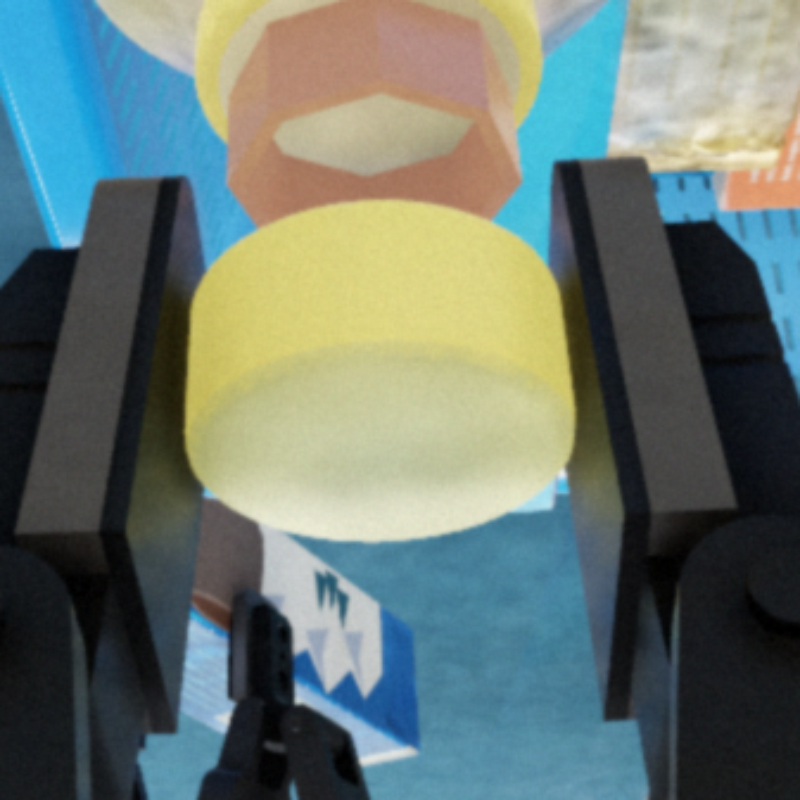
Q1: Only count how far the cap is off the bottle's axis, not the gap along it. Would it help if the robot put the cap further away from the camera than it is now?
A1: No
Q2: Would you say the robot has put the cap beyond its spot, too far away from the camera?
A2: Yes
